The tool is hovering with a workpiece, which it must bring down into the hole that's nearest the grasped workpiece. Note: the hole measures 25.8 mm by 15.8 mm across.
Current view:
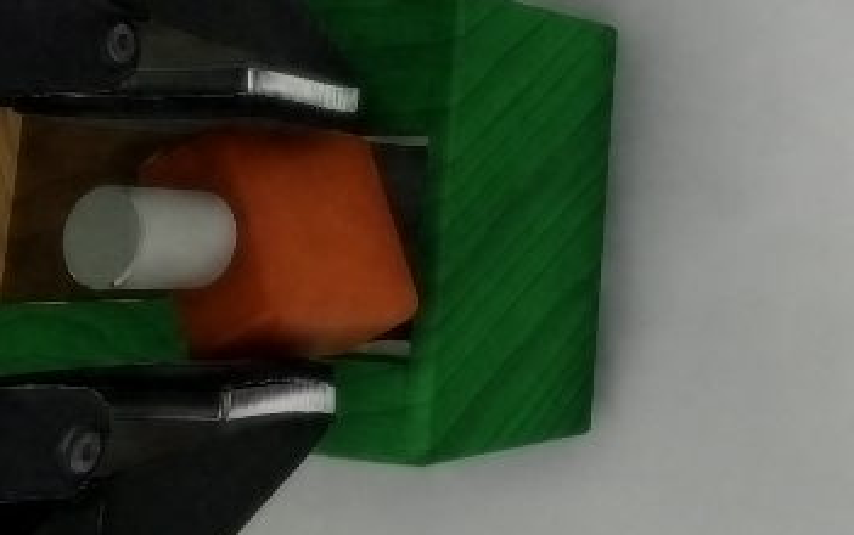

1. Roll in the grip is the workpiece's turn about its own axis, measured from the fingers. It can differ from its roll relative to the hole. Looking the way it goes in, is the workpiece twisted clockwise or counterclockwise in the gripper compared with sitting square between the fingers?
It's twisted counterclockwise in the gripper.

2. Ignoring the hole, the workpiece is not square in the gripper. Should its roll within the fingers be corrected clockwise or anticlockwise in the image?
Clockwise

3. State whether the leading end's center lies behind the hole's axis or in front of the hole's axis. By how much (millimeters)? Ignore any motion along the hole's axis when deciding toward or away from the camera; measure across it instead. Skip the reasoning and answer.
in front, 0.1 mm

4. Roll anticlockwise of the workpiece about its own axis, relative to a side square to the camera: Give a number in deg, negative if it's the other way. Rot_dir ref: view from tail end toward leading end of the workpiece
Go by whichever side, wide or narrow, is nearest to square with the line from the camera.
+26

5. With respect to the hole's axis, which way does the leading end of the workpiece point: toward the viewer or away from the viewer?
away

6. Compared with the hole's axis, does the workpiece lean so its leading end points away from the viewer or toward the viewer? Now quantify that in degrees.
away, 3 deg

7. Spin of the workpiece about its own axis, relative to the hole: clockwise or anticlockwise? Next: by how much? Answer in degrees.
anticlockwise, 27 deg

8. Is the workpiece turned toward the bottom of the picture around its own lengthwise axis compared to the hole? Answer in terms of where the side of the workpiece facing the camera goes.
no

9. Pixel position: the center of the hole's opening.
(359, 243)

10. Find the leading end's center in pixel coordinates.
(356, 242)

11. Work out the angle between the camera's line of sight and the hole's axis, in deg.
42 deg

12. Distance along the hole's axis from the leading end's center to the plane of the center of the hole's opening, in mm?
0.6 mm

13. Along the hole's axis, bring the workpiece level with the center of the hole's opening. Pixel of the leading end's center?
(360, 242)
